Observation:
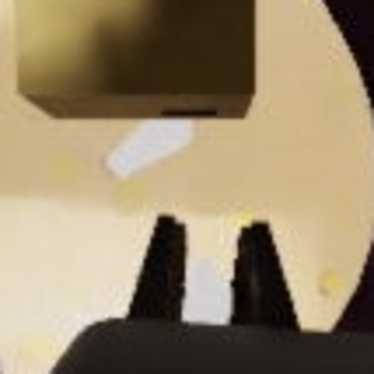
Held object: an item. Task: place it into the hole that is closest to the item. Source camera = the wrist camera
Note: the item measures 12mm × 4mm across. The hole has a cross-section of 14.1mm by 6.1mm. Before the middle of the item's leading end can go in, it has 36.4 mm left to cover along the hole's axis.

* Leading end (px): [204, 255]
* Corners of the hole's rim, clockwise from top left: [160, 110], [216, 110], [216, 115], [162, 115]
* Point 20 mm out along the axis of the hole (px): [190, 190]
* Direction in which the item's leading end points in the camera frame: [-0.04, -1.00, -0.09]
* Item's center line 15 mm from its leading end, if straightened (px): [205, 318]
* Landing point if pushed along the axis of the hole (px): [202, 100]

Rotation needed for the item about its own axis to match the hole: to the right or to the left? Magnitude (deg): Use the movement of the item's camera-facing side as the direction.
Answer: Hard to tell from this view: probably between 21° left and 12° right. A closer look or another angle would help.

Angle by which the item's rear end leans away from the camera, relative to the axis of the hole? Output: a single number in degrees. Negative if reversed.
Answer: 1

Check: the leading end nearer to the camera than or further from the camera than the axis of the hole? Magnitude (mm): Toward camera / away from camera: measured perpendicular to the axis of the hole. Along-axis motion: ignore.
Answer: Hard to tell from this view: somewhere between 25.0 mm nearer and 7.0 mm nearer. I'd look again from closer, or from another side.

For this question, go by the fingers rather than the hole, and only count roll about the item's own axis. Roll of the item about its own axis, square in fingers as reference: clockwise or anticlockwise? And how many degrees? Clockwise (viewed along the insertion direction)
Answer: Can't tell exactly from this view: somewhere between 28° clockwise and 5° anticlockwise. I'd look again from closer, or from another side.
